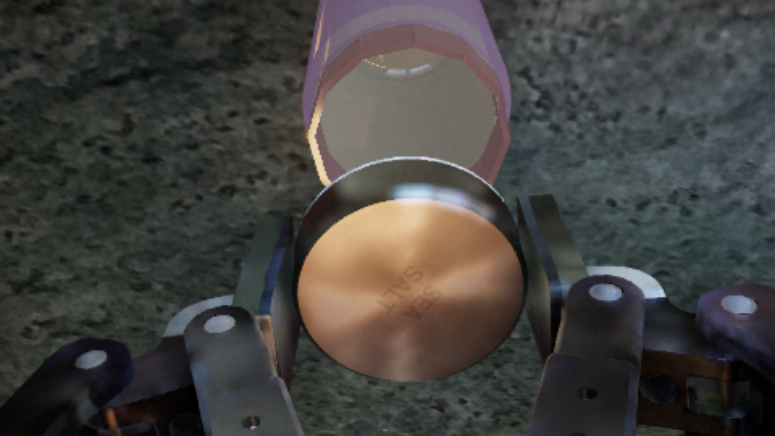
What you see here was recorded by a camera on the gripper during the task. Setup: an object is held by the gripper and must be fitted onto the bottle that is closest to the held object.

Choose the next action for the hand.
Shift the object 2.2 mm to the right and 23.7 mm nearer to the camera. Then guide it straight on.
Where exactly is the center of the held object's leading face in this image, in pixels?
[406, 254]
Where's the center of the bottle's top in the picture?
[409, 138]
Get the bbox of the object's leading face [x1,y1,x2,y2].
[295, 155, 518, 341]
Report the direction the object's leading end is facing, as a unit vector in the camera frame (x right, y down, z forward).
[-0.03, -0.52, 0.85]
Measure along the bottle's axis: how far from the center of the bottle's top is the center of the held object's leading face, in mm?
3.7 mm
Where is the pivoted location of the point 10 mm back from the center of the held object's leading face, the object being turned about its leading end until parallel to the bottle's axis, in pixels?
[408, 282]
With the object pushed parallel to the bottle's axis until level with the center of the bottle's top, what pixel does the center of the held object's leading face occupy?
[406, 245]
